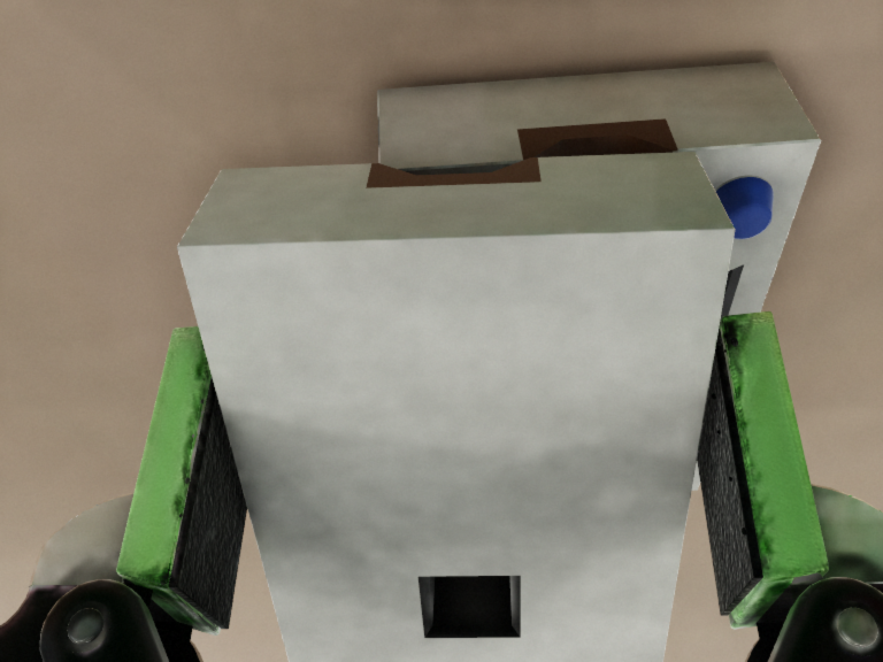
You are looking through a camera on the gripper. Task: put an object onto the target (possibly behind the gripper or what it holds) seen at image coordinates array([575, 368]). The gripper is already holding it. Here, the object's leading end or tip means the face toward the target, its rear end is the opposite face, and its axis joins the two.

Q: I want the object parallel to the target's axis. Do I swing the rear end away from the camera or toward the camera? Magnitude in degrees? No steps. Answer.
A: 14° away
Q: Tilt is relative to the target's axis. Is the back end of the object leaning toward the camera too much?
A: Yes
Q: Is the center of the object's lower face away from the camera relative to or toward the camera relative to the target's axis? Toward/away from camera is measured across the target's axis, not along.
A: Toward
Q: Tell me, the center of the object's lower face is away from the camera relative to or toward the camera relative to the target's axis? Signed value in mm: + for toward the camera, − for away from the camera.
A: 9.3
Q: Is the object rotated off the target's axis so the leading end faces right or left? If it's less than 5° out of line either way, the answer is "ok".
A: ok
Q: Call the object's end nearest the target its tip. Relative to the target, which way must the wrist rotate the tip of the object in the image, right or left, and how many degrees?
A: Left, 3 degrees
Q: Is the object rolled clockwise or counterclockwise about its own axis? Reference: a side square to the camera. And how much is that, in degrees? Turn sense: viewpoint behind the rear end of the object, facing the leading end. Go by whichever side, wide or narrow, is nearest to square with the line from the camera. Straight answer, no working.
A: 3° counterclockwise
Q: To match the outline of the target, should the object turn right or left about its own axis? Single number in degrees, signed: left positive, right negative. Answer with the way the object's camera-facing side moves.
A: 0
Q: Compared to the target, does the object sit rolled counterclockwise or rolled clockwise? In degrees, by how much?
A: 0°
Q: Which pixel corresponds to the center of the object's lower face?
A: [467, 428]
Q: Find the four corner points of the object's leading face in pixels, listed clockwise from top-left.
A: [220, 168], [695, 150], [637, 607], [318, 609]
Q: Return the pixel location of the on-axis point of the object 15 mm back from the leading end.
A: [466, 492]
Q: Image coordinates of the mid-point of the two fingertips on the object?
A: [465, 317]
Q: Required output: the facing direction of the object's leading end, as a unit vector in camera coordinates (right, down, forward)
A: [0.03, -0.58, 0.81]
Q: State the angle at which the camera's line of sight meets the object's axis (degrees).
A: 42
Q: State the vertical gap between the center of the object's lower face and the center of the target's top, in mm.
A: 16.8
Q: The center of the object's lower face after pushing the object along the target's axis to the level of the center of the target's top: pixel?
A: [460, 354]
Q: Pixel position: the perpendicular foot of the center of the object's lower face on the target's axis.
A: [590, 440]
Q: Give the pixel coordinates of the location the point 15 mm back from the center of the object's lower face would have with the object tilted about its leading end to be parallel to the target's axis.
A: [474, 505]
